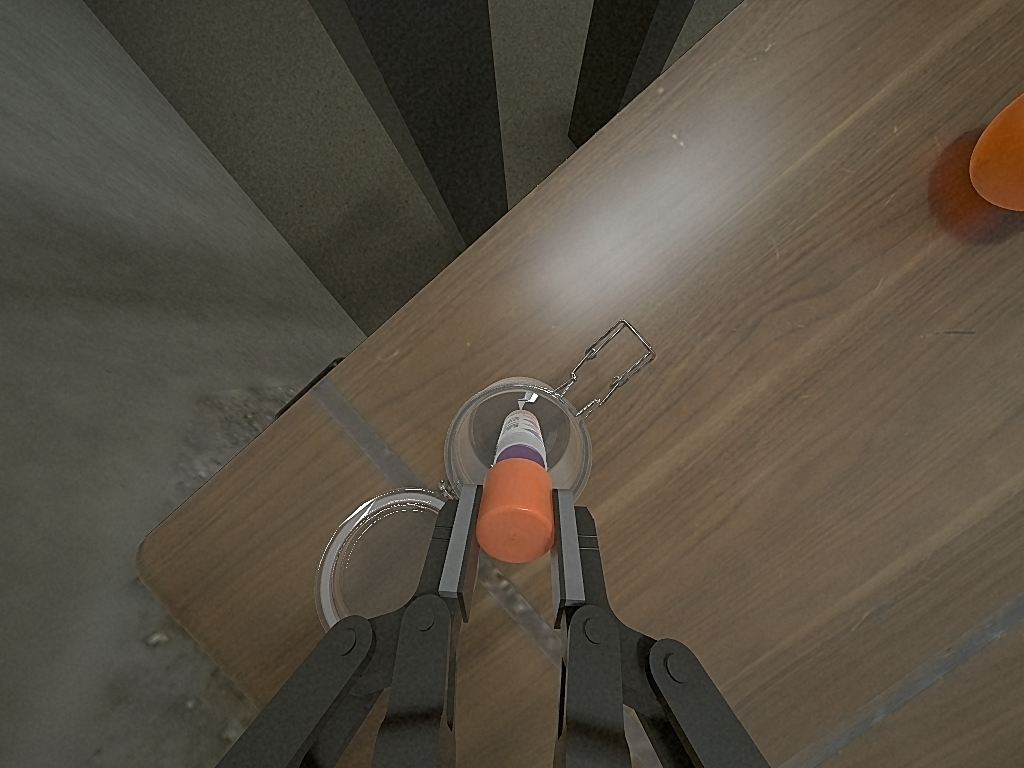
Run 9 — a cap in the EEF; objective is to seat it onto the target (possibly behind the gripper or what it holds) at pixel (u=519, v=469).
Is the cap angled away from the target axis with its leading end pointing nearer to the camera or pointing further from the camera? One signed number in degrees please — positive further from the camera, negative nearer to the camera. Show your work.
If it were straight, the cap would be seen about 21° from end-on
It's seen about 43° from end-on
Its back end leans 43 - 21 = 22° further from the camera, so its leading end points nearer to the camera
Answer: -22

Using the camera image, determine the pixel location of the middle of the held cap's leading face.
(517,485)

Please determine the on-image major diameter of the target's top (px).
55 px

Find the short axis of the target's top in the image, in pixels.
53 px

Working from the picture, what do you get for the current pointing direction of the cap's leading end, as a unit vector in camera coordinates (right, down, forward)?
[0.06, -0.43, 0.90]

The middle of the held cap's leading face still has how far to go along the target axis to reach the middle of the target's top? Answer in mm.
18.9 mm

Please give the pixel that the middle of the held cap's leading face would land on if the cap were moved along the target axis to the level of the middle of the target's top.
(518,469)
